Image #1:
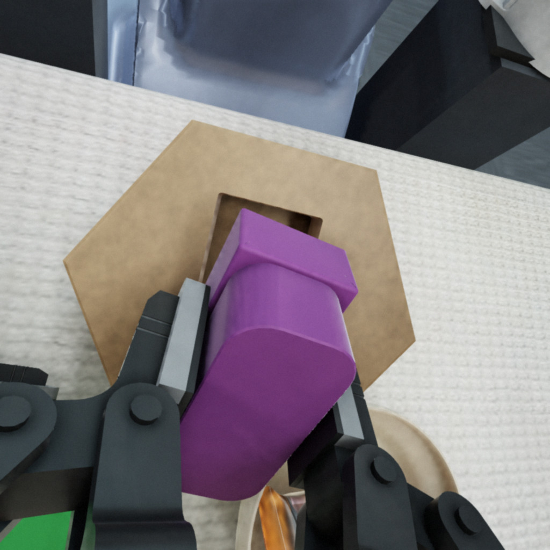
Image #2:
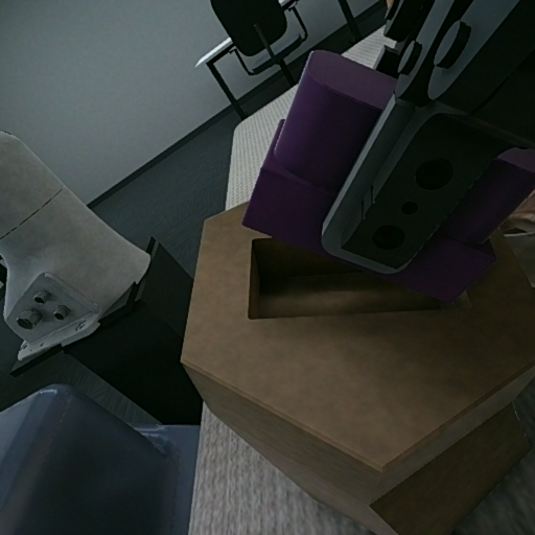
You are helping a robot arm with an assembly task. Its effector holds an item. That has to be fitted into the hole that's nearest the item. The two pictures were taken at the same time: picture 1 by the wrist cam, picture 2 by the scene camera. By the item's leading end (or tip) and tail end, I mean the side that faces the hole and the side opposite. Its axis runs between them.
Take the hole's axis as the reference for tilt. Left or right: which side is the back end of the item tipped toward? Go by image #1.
Left
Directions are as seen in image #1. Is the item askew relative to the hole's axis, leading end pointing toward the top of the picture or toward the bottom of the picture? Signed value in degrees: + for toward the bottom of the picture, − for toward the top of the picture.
-25
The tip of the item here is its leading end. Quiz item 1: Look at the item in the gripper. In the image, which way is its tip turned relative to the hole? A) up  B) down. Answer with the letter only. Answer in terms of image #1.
A
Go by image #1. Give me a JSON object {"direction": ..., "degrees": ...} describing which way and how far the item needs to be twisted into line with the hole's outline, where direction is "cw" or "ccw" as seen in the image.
{"direction": "ccw", "degrees": 10}
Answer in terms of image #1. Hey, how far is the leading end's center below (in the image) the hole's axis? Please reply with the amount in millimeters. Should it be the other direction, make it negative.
-0.7
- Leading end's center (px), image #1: x=247, y=314
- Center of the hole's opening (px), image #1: x=247, y=303
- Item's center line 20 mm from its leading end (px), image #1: x=246, y=364
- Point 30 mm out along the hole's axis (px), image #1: x=249, y=329
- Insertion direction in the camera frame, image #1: [-0.07, -0.17, 0.98]
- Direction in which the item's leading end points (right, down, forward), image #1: [-0.04, -0.57, 0.82]
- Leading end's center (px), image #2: x=350, y=232
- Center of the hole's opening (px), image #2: x=349, y=269
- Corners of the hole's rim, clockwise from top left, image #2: x=251, y=238, x=439, y=225, x=472, y=307, x=247, y=319
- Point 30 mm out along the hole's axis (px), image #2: x=354, y=199
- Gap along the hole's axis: 17.7 mm
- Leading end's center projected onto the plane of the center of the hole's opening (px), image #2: x=348, y=270
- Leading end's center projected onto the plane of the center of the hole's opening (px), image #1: x=247, y=301
